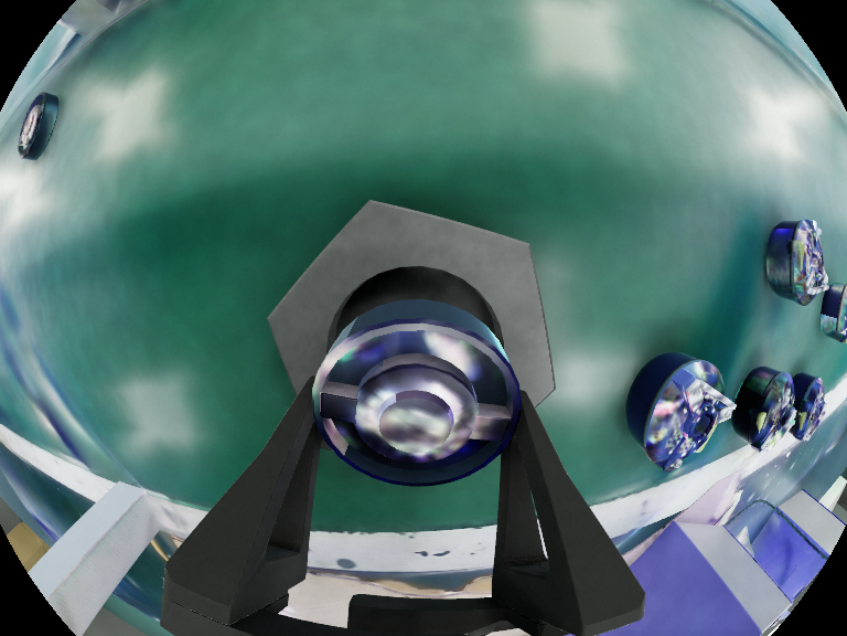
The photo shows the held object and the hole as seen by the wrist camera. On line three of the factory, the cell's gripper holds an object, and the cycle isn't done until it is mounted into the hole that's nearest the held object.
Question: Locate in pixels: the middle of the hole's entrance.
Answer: (415, 357)

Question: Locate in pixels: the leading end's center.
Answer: (417, 386)

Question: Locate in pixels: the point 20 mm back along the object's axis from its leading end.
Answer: (415, 422)

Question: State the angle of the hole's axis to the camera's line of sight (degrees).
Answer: 18.8°

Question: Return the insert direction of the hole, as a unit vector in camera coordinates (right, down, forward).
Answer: [-0.01, -0.20, 0.98]

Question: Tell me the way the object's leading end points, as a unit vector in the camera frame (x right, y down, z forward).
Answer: [0.00, -0.36, 0.93]

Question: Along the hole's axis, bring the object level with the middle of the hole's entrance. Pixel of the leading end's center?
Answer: (417, 375)

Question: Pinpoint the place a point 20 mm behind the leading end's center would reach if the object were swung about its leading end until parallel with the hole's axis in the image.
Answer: (417, 413)

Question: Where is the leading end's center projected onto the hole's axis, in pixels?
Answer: (414, 367)

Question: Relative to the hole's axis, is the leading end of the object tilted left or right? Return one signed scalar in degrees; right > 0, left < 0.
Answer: +0.9

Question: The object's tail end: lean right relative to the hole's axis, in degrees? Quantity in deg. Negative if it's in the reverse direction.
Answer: -0.9

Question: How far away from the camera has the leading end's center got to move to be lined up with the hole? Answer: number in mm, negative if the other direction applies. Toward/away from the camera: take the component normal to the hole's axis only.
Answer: -7.2

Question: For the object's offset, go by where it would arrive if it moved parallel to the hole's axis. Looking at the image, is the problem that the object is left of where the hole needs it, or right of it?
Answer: It's right of it.

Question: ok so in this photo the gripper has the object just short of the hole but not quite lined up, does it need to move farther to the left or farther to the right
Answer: farther to the left

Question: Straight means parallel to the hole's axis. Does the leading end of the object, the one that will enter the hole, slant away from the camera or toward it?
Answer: toward

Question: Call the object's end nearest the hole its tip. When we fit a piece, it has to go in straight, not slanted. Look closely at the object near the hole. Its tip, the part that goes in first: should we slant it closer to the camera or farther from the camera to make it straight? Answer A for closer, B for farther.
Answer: B
